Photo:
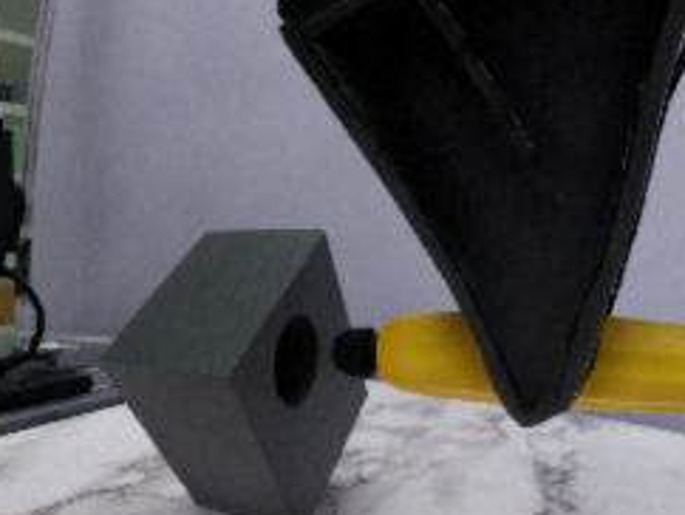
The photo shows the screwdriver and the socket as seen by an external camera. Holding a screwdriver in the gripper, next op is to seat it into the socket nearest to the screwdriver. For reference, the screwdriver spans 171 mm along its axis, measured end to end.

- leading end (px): (337, 352)
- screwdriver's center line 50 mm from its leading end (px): (549, 360)
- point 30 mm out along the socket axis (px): (413, 375)
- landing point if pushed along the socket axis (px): (298, 348)
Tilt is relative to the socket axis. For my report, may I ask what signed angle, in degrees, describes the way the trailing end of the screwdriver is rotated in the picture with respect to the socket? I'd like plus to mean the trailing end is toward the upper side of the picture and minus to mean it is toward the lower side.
+4.9°
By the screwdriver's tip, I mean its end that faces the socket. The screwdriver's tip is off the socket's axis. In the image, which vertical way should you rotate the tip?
Up
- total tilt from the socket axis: 5.3°
